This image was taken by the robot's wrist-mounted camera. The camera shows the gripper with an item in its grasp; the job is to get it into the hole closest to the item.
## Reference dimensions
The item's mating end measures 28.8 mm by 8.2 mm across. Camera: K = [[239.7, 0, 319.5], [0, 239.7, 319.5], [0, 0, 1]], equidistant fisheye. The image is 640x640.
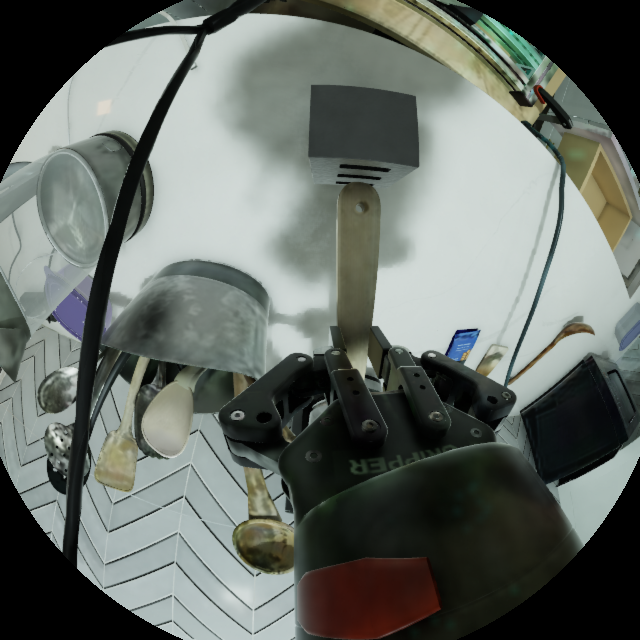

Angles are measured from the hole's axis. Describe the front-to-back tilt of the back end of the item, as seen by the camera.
Leaning toward the camera
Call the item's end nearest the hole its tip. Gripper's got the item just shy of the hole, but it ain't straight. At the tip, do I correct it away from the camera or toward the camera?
Toward
